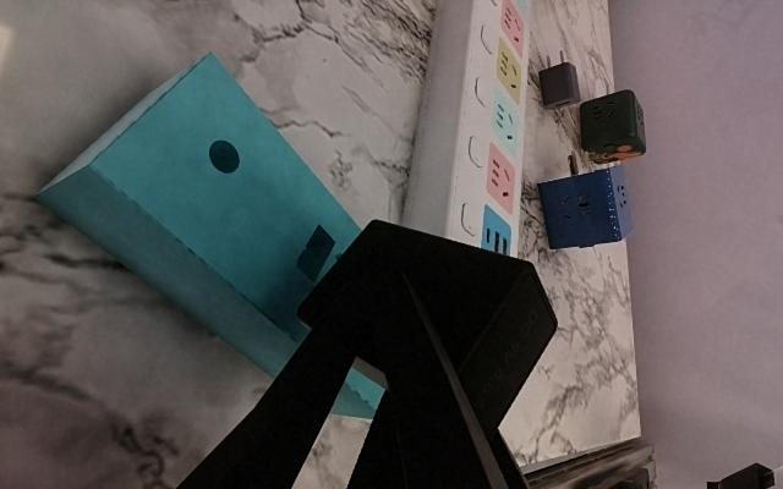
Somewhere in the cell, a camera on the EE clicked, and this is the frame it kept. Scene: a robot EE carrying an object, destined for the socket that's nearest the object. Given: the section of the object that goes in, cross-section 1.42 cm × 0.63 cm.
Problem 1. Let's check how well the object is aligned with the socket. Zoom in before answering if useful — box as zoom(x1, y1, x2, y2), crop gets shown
zoom(200, 180, 400, 380)
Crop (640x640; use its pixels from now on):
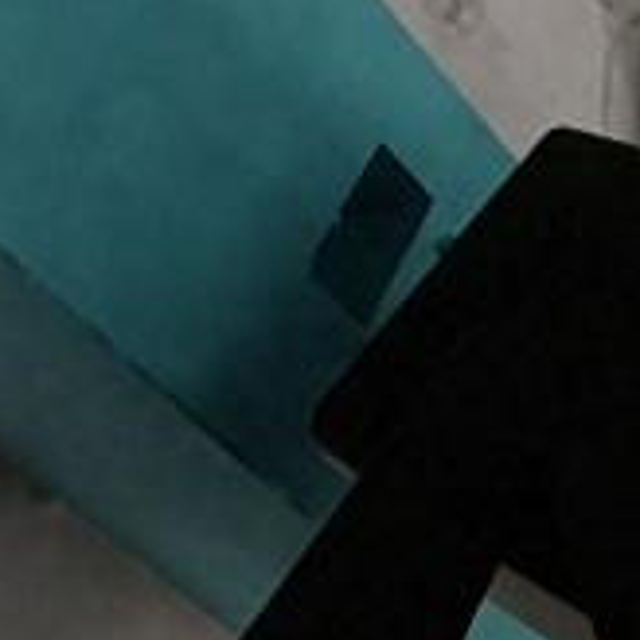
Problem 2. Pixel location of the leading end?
(403, 304)
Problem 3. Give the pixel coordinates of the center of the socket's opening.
(373, 233)
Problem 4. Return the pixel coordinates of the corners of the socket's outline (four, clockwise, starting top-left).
(381, 140), (435, 200), (365, 329), (305, 269)
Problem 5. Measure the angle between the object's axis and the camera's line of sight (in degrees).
39°
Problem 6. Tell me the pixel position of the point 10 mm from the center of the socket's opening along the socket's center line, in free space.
(443, 221)
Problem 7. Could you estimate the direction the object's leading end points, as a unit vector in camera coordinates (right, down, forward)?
[-0.67, -0.22, 0.71]
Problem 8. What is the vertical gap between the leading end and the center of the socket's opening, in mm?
8.3 mm
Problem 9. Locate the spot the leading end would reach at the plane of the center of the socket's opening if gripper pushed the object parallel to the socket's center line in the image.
(344, 311)
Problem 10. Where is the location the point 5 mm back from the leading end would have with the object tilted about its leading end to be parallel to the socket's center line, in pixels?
(440, 299)
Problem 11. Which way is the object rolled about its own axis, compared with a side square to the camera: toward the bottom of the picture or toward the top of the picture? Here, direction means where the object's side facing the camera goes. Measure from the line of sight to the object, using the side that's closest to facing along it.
up
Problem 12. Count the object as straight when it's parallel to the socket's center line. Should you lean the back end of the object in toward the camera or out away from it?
away
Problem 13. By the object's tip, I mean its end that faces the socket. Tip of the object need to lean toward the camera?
Yes
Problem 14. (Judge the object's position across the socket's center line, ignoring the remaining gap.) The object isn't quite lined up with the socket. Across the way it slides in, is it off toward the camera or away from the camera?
toward
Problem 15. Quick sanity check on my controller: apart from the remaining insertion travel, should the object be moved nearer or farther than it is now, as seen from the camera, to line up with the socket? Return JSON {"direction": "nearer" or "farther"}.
{"direction": "farther"}
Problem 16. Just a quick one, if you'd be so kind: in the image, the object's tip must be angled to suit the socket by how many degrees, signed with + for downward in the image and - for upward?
+19°
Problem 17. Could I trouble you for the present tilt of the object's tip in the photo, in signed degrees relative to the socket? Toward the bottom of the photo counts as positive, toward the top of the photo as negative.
-19°
